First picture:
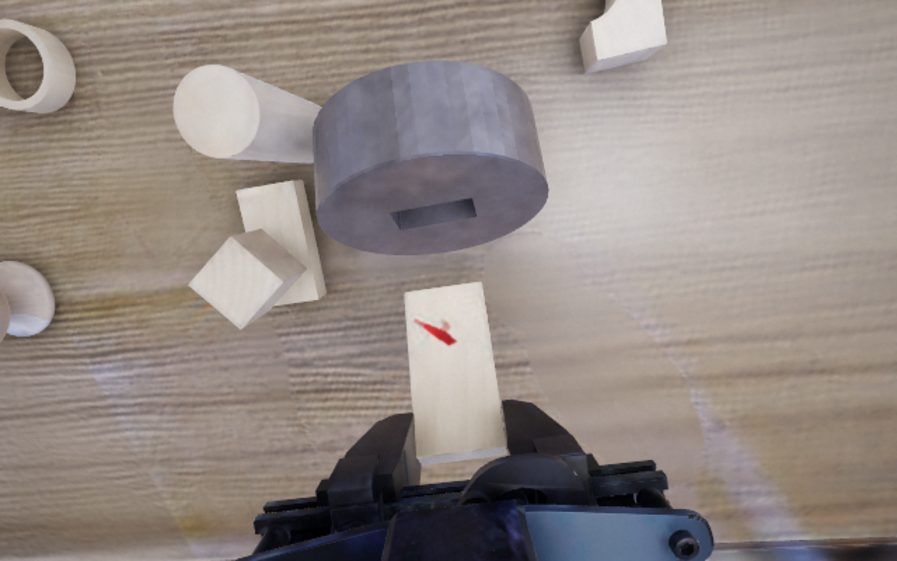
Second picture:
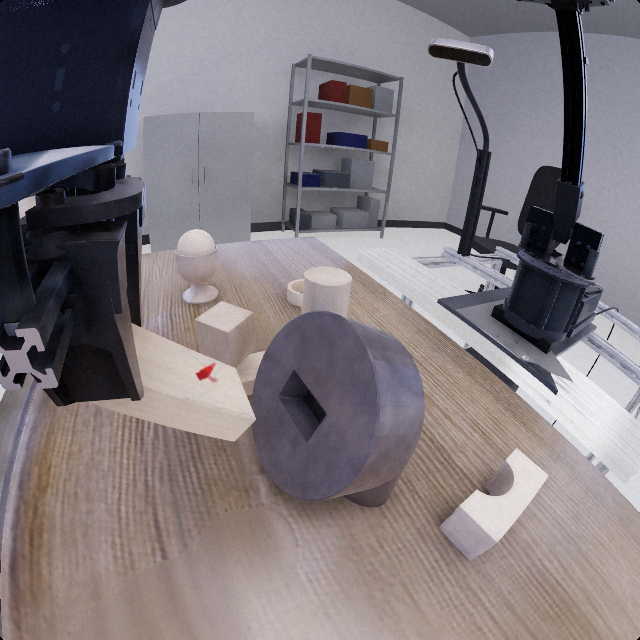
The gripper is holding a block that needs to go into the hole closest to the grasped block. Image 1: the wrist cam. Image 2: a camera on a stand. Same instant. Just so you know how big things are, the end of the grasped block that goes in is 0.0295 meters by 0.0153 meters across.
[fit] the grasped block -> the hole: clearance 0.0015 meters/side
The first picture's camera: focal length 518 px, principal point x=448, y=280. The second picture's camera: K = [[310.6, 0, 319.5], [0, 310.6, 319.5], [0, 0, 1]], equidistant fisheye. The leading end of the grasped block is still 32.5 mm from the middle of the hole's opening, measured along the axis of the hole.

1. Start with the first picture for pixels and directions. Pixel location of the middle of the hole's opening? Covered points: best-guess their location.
x=434, y=214
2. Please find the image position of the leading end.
x=444, y=295
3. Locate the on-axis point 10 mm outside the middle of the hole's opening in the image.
x=437, y=238
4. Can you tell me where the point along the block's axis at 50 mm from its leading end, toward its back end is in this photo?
x=460, y=425
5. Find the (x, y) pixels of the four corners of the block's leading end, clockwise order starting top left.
x=403, y=291, x=481, y=280, x=482, y=298, x=409, y=308
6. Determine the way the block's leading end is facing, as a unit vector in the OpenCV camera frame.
[-0.11, -0.87, 0.49]
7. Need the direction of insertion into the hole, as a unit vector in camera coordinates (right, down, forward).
[-0.12, -0.95, 0.29]
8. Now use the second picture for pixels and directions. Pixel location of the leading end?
x=235, y=403
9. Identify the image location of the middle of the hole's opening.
x=300, y=404
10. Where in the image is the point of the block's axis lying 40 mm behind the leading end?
x=147, y=374
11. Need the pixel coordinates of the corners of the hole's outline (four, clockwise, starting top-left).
x=293, y=368, x=326, y=413, x=307, y=442, x=278, y=396
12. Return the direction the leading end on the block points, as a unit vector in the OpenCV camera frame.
[0.60, 0.39, 0.69]
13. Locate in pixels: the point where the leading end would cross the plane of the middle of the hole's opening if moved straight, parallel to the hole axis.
x=296, y=408
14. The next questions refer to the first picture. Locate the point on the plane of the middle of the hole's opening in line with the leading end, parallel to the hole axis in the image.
x=434, y=218
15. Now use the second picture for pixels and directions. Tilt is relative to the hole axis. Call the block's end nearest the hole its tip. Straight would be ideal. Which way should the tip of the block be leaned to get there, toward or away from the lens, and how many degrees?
Toward the lens, 9°
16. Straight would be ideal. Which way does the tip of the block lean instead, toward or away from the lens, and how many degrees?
Away from the lens, 9°
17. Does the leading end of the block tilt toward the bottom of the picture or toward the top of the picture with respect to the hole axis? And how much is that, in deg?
down, 8 degrees
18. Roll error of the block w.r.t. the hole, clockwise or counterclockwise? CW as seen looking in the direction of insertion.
clockwise
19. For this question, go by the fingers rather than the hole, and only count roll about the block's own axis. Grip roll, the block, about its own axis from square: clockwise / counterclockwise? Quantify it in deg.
counterclockwise, 1 degree
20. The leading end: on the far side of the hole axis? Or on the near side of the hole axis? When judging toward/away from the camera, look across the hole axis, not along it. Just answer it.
far side
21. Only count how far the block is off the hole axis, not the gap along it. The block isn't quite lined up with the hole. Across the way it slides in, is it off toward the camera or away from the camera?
away
